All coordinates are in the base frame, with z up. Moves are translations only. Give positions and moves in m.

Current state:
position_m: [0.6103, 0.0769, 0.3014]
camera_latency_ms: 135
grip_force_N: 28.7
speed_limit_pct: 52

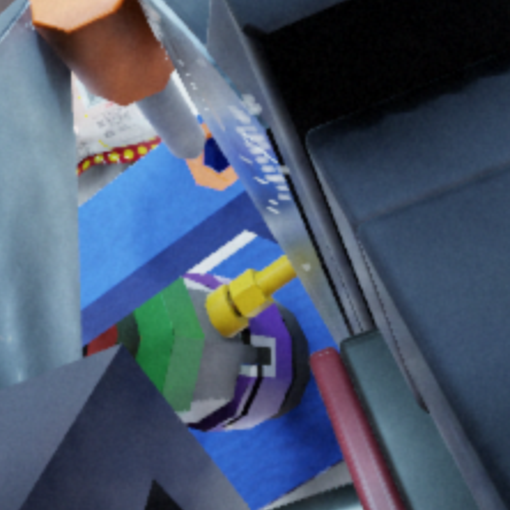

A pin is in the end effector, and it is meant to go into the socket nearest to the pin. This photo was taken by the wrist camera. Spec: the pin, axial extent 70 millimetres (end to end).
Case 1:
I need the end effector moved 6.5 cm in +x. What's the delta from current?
[0.0650, 0.0000, 0.0000]
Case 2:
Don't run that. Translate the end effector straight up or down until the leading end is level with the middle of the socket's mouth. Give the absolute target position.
[0.6103, 0.0769, 0.2761]
